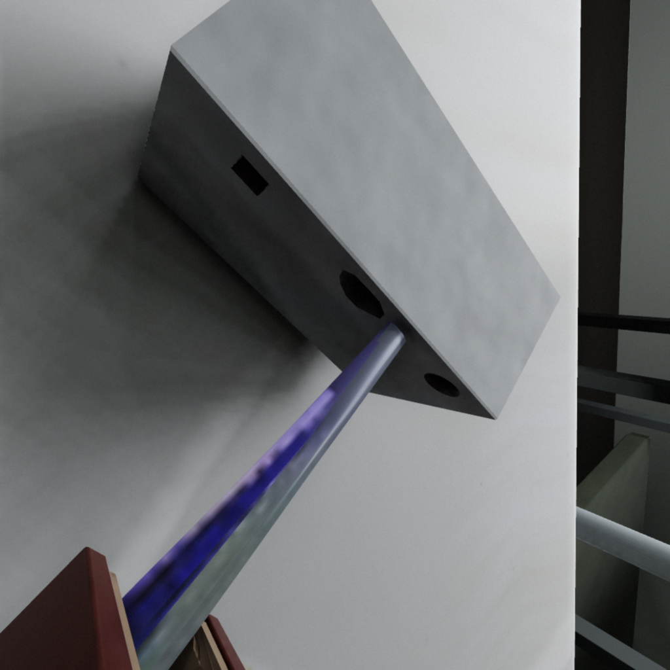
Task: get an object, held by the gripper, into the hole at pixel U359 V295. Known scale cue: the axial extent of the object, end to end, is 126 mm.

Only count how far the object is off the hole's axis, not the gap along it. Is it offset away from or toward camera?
Away

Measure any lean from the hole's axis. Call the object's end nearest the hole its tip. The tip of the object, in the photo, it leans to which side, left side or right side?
right

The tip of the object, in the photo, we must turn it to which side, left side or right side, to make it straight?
left

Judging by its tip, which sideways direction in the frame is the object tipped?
Right

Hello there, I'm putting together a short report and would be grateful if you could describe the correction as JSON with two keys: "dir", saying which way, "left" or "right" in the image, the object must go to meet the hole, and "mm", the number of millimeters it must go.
{"dir": "left", "mm": 10.1}
